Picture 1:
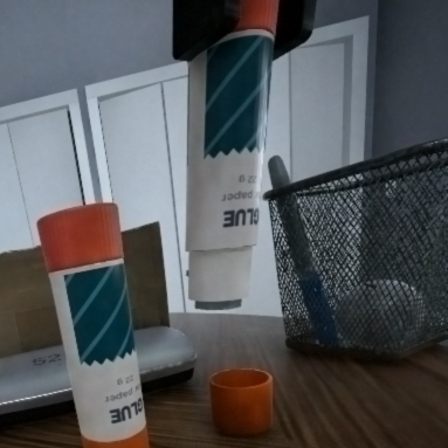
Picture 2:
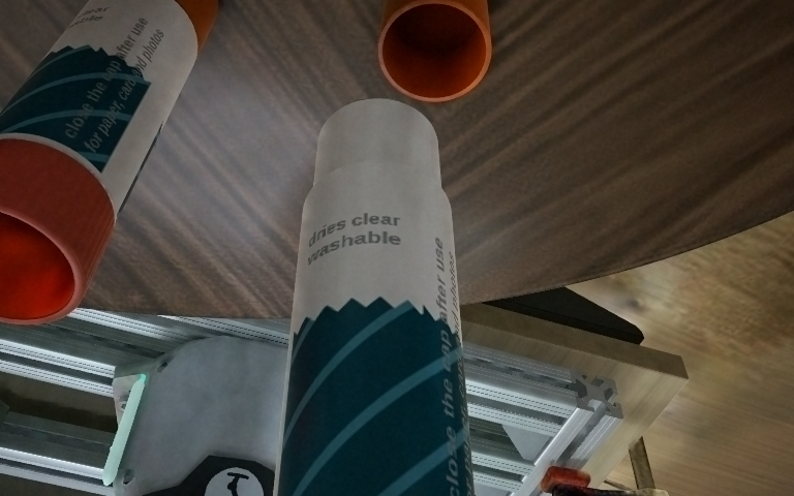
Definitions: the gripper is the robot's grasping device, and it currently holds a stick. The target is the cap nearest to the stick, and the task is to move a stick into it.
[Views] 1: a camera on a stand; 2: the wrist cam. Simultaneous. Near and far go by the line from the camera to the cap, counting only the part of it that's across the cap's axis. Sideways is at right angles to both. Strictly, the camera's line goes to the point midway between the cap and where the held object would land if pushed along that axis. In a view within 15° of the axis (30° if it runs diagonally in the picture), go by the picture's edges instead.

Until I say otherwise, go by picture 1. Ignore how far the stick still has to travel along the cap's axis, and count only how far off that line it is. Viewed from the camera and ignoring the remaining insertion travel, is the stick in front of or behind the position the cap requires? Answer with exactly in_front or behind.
in_front
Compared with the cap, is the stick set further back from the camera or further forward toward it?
Further forward
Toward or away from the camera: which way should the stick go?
Away from the camera
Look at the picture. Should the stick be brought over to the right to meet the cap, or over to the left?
right
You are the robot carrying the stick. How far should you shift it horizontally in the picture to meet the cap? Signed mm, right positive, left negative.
+7 mm
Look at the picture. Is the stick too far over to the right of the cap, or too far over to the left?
left
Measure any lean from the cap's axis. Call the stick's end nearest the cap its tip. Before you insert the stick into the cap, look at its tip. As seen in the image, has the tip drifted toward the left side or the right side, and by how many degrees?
The left side, 6 degrees
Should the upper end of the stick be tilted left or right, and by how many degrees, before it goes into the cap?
Left, 6 degrees
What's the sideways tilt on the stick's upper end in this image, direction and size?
Right, 6°
